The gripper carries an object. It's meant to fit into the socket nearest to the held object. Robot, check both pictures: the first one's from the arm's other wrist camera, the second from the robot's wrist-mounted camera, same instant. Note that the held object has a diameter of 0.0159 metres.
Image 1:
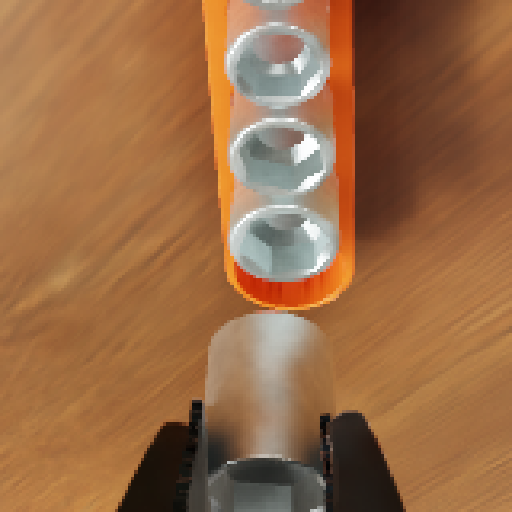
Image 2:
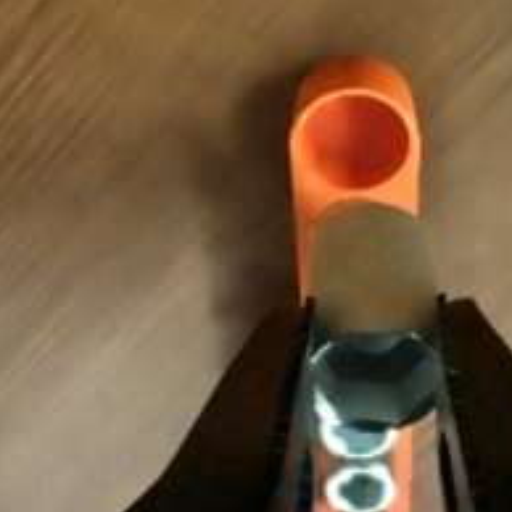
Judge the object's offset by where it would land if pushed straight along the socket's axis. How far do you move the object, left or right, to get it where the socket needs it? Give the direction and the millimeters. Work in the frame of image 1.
2 mm right
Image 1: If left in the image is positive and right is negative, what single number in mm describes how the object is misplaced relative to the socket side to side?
+2 mm
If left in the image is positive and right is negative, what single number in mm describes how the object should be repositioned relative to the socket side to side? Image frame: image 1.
-2 mm
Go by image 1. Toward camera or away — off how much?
5 mm toward the camera.
